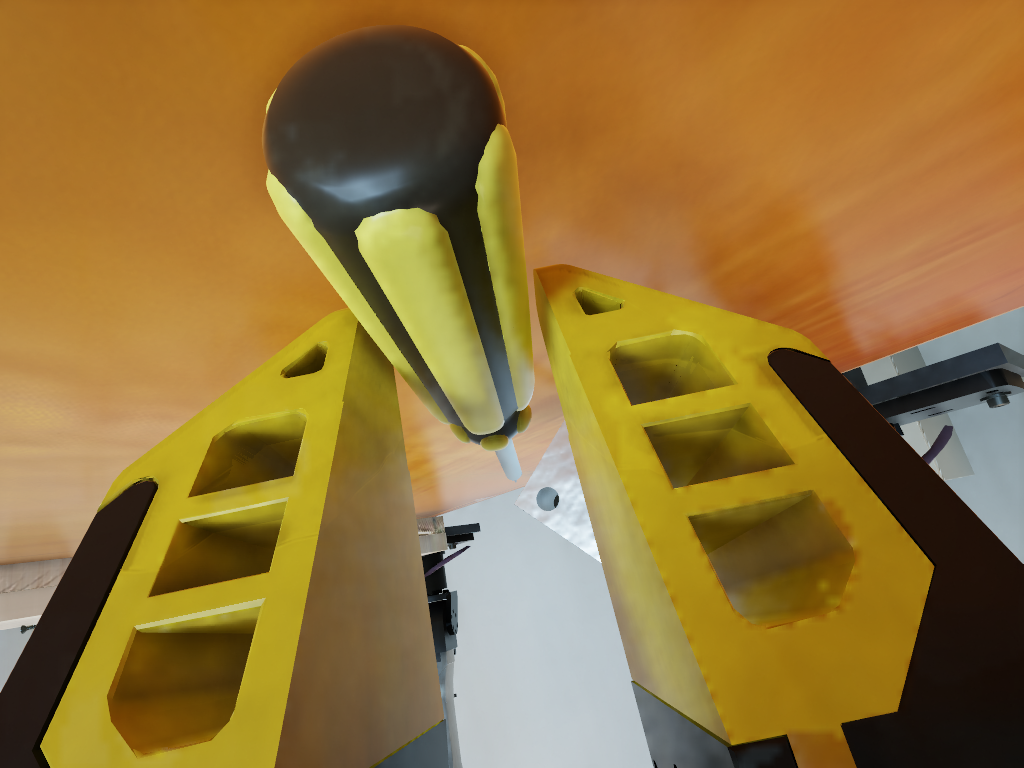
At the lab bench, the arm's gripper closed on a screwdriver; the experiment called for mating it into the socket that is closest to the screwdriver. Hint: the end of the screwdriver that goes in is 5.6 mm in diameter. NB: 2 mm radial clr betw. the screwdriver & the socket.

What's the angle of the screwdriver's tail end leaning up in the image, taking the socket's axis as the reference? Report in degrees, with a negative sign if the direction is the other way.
5

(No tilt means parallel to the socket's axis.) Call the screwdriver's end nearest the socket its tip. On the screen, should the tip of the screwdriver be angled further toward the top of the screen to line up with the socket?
Yes

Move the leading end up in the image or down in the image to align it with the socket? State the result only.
Down

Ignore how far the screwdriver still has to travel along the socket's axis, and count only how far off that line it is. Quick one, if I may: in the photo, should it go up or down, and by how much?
Down, 5.4 mm

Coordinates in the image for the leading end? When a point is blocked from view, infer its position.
x=516, y=479

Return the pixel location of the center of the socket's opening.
x=547, y=498

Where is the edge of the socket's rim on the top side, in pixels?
x=547, y=486

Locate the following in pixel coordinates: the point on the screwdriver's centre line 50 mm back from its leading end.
x=503, y=446

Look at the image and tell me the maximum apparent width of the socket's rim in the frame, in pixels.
24 px

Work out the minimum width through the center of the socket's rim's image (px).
23 px

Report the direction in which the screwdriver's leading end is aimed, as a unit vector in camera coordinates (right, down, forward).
[0.08, 0.34, 0.94]

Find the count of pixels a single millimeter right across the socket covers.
2.4

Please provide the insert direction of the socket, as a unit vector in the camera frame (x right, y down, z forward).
[0.29, 0.25, 0.92]

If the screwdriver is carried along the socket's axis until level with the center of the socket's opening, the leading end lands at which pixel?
x=536, y=485

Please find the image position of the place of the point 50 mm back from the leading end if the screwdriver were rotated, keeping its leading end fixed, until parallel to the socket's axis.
x=464, y=463
